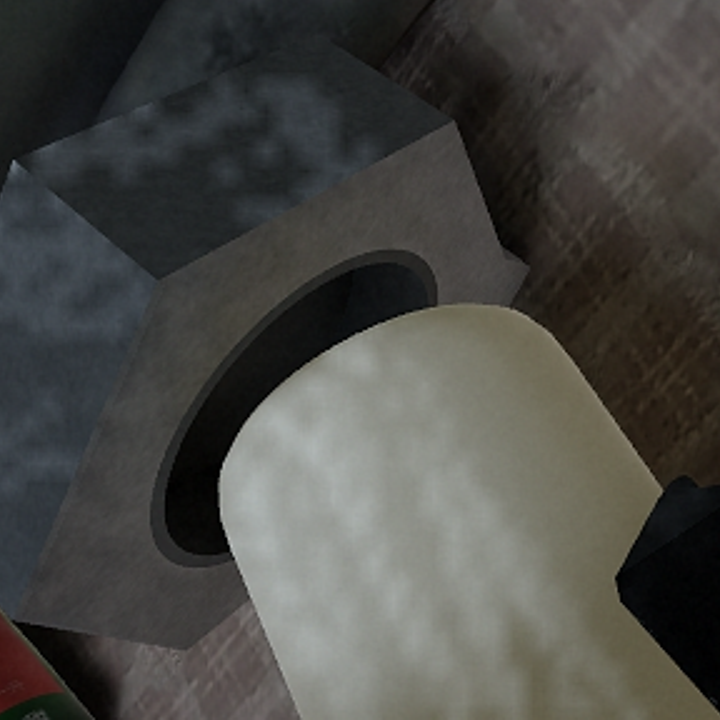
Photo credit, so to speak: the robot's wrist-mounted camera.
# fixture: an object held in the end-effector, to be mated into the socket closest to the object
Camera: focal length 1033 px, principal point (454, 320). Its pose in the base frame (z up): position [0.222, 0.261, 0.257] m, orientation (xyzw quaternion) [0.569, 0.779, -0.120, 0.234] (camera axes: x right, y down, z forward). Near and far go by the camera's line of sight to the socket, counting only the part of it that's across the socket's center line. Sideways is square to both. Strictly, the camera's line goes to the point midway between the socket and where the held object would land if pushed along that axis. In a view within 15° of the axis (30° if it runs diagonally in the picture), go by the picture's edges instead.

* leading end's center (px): (381, 410)
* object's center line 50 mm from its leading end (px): (506, 636)
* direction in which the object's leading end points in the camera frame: [-0.47, -0.74, 0.48]
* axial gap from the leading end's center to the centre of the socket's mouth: 22.2 mm
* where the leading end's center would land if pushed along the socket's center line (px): (303, 347)
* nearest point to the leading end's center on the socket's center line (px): (380, 473)
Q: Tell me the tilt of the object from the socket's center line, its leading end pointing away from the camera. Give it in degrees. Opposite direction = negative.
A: +5
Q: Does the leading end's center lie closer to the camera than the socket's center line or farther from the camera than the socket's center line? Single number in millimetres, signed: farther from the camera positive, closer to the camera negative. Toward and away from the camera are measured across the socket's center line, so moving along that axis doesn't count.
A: -21.9
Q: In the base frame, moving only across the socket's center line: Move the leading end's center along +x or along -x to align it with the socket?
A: +x
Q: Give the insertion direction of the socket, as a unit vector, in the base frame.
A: [-0.25, -0.97, 0.00]
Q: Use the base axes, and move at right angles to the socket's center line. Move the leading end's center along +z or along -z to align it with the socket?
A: -z
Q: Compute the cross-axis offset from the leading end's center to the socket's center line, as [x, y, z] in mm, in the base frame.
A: [18.9, -4.8, -14.1]
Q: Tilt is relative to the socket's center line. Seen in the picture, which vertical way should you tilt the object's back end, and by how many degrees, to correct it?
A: Up, 20°
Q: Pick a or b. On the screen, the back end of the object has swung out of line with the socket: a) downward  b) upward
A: a
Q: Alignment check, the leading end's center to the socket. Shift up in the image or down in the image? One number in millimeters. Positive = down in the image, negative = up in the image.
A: +10.0
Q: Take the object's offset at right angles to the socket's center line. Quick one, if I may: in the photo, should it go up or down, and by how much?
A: Down, 10.0 mm
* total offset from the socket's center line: 24.1 mm
